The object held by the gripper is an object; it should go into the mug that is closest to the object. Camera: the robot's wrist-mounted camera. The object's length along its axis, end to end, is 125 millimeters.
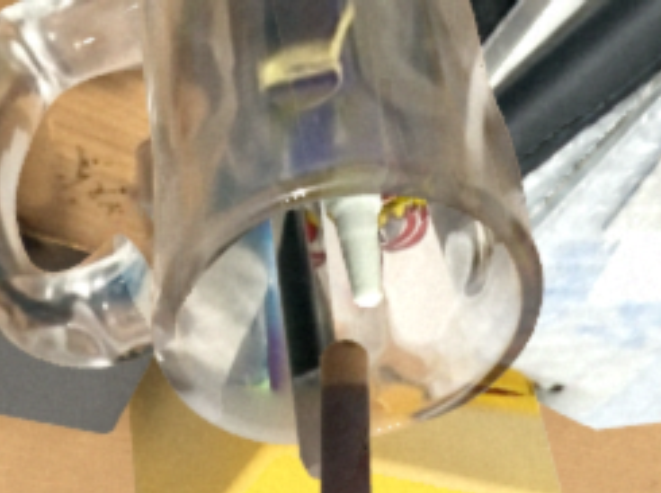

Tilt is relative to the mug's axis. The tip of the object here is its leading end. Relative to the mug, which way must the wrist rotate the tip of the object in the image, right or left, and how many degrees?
Left, 8 degrees
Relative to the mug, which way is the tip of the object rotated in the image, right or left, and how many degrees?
Right, 8 degrees
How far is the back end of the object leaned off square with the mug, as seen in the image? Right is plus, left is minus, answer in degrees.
-8°
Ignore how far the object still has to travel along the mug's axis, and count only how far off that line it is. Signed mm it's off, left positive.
1.3 mm
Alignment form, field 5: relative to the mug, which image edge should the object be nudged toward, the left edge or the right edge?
Right edge
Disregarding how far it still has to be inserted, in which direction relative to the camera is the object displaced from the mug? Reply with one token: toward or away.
toward
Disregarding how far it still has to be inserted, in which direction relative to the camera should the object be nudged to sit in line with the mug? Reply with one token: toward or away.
away
